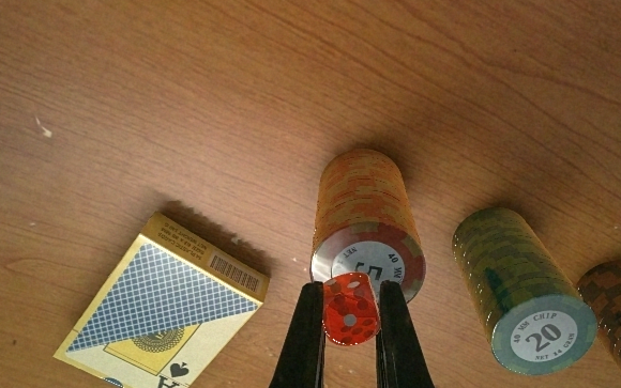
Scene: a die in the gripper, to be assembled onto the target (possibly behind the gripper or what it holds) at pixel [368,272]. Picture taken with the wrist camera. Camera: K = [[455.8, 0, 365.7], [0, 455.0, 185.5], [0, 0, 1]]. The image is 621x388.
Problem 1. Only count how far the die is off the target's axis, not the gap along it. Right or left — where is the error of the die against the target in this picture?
Left

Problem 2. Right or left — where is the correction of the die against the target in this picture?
Right

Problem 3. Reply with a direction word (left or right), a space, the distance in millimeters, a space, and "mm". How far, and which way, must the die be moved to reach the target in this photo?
right 6.5 mm

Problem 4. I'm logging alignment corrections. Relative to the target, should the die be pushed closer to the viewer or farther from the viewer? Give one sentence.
It should be pushed farther from the viewer.

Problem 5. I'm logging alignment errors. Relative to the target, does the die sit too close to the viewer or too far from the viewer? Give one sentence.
It sits too close to the viewer.

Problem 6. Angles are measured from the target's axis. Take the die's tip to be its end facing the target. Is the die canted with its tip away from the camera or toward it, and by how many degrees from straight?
Tip away from the camera, 15°

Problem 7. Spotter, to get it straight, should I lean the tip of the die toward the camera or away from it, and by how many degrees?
Toward the camera, 15°
